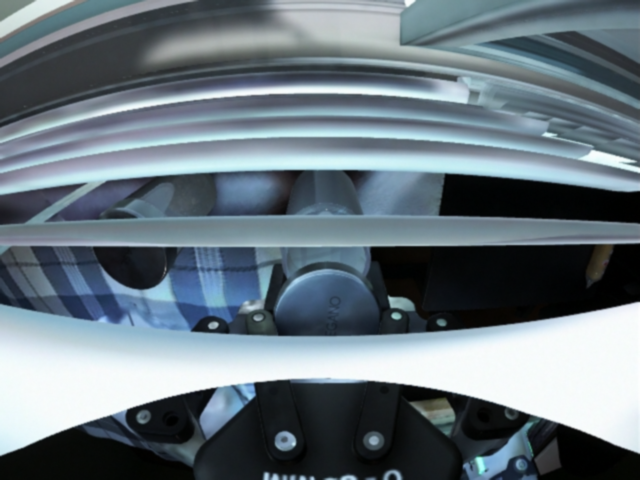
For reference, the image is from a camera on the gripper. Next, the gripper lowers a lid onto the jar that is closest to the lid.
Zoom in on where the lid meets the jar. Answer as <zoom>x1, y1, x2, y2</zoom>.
<zoom>210, 190, 440, 420</zoom>
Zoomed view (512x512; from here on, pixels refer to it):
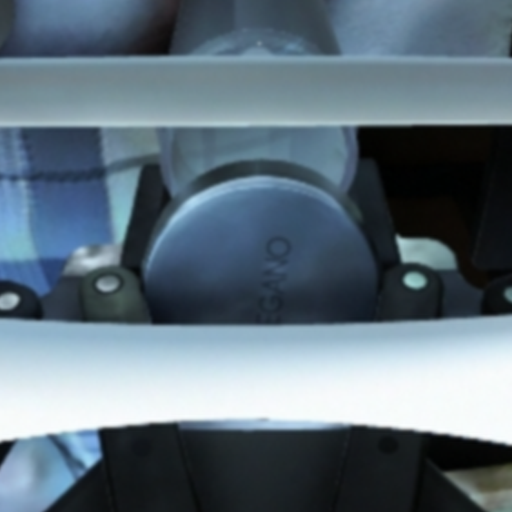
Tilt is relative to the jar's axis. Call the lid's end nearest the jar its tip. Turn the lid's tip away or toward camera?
toward
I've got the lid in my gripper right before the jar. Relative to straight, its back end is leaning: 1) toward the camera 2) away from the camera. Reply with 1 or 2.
1
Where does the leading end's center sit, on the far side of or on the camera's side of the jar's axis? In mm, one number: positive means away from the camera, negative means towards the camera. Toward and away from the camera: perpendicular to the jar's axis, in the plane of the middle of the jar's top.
19.5
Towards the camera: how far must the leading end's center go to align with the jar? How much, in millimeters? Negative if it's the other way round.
19.5
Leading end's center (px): [260, 265]
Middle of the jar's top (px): [258, 160]
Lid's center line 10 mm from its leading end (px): [261, 287]
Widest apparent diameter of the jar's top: 200 px
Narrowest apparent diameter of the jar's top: 169 px
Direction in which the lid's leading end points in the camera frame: [0.00, -0.21, 0.98]
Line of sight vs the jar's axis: 31°
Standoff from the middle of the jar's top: 8.0 mm
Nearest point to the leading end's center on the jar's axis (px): [259, 183]
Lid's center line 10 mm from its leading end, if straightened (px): [262, 299]
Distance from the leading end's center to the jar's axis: 19.5 mm
